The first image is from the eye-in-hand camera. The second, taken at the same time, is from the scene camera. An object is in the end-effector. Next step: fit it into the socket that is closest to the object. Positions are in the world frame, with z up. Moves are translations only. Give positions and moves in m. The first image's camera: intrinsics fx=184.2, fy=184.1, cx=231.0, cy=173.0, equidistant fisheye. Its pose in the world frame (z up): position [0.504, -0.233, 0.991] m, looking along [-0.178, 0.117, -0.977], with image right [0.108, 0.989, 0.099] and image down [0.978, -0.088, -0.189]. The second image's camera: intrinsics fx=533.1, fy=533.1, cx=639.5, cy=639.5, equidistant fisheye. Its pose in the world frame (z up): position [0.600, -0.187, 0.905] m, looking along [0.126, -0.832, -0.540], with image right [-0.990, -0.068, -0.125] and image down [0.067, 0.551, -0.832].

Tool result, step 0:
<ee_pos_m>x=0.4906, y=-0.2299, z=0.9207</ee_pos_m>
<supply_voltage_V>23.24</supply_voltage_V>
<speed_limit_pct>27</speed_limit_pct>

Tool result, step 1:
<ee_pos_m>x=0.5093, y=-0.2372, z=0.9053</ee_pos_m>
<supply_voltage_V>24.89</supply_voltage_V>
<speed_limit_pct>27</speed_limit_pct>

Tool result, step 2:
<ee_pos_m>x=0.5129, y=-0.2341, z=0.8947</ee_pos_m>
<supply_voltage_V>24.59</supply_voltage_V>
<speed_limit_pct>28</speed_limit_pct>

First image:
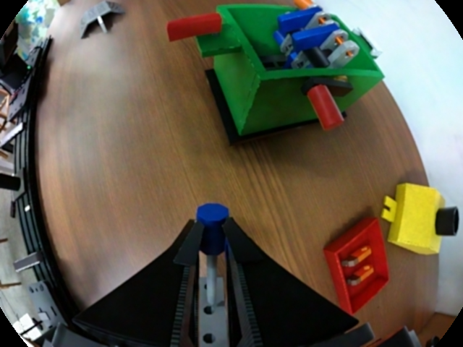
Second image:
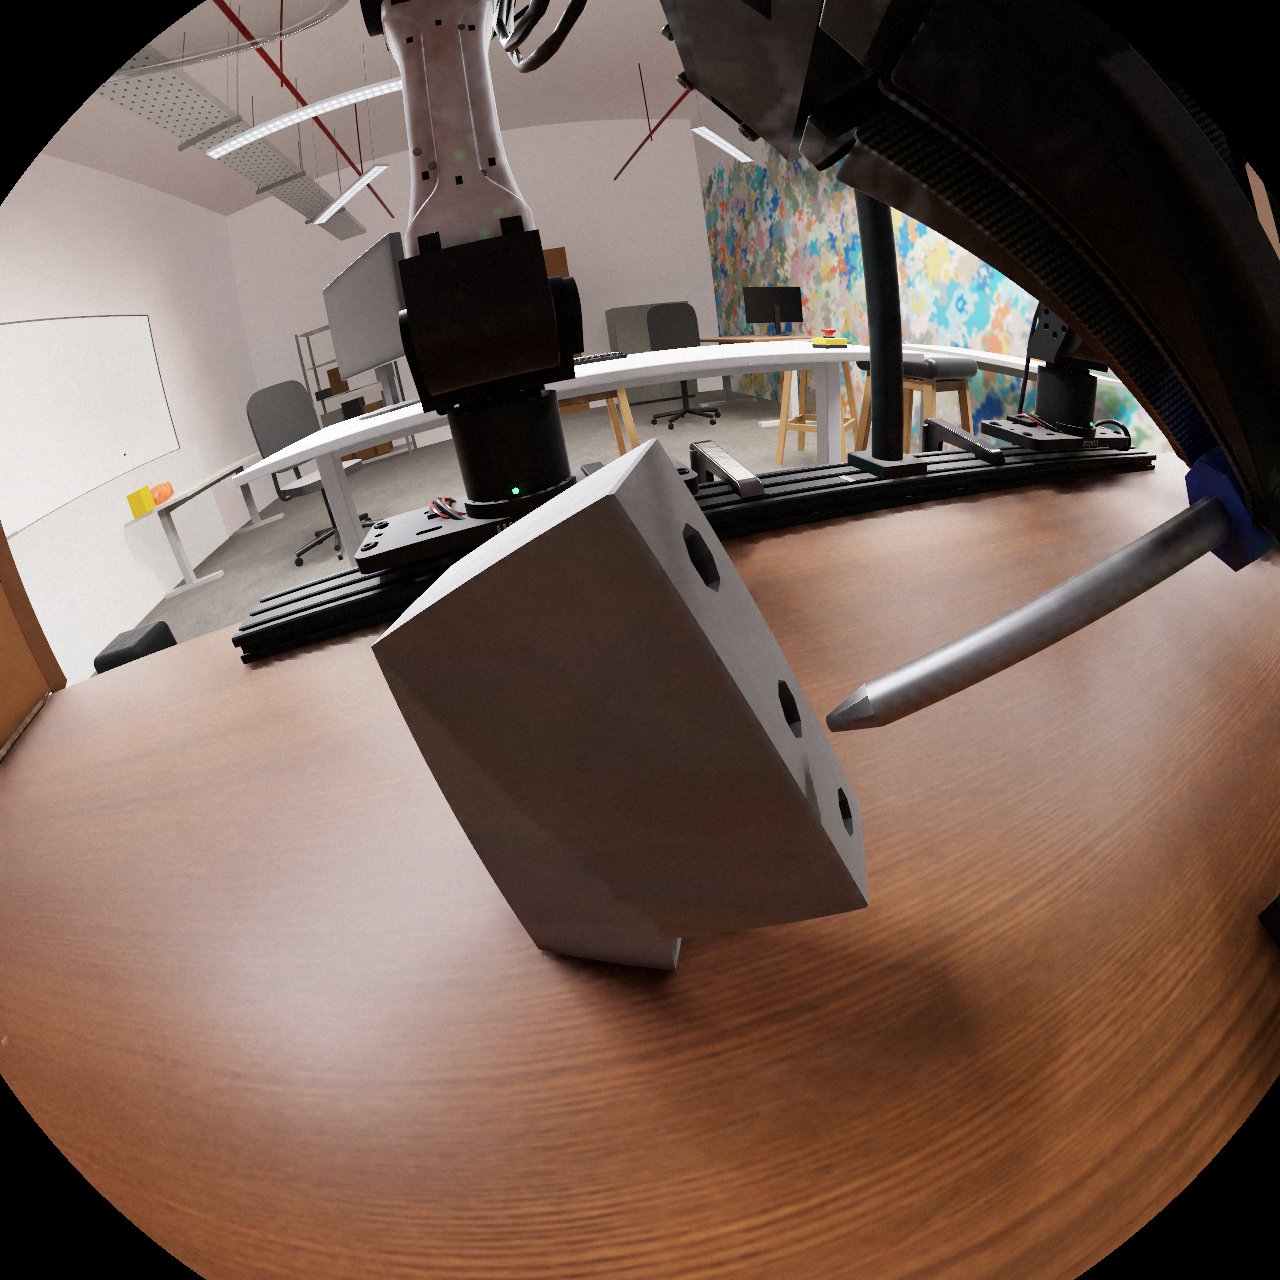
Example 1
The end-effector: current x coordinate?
0.5129
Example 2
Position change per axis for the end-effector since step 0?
x=0.0223, y=-0.0042, z=-0.0260
